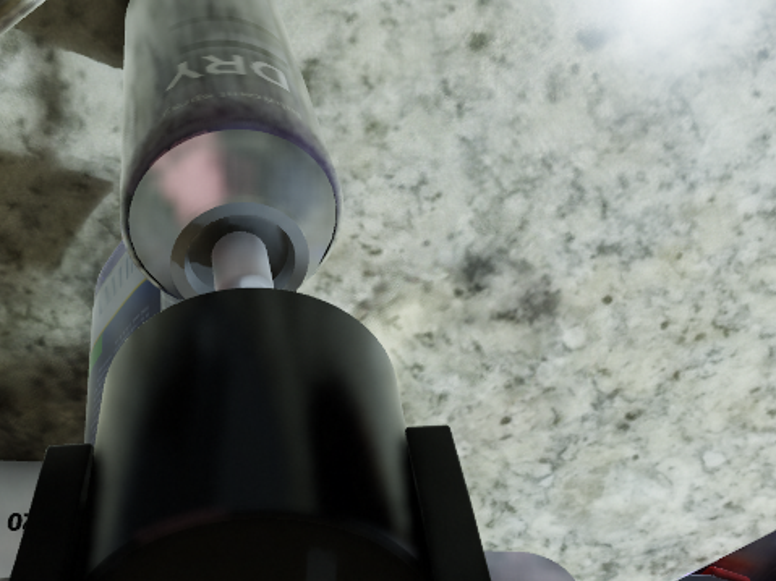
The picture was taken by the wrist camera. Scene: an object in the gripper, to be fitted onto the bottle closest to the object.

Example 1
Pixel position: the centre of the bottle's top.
[246, 300]
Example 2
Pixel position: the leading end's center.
[251, 403]
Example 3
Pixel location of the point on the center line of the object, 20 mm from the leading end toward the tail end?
[253, 491]
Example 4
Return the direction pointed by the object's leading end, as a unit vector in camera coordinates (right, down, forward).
[-0.04, -0.56, 0.83]
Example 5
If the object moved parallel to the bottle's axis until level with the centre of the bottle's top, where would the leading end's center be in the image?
[236, 299]
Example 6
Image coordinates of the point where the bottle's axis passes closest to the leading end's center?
[262, 405]
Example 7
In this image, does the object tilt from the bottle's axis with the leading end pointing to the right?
yes
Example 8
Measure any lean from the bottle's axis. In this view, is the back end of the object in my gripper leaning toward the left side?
Yes
